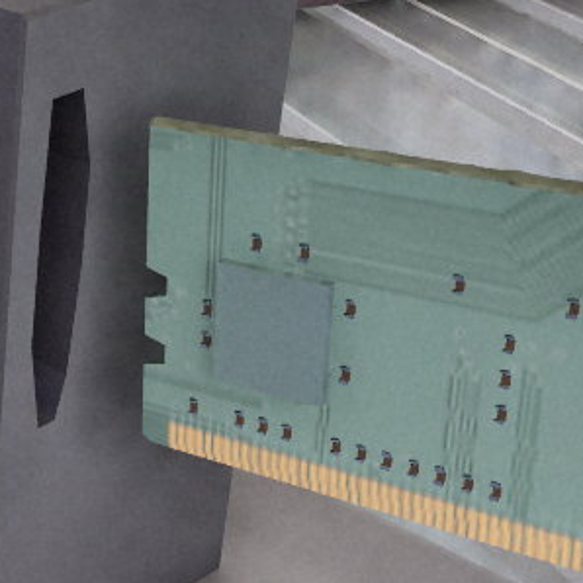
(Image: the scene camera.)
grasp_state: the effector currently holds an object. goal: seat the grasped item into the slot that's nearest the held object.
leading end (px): (146, 283)
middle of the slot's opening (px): (59, 265)
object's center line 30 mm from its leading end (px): (510, 369)
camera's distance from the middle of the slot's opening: 15.8 cm
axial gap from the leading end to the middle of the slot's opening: 7.4 mm
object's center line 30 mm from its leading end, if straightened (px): (474, 420)

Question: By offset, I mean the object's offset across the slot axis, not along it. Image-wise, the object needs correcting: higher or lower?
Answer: Lower

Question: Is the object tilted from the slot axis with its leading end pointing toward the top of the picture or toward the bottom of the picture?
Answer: down

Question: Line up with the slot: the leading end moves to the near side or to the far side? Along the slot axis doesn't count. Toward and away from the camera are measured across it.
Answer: near side

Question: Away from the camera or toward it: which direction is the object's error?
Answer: Away from the camera.

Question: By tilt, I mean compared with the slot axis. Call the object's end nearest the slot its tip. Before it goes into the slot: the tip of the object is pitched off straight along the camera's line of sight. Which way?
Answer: Toward the lens
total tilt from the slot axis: 11 degrees
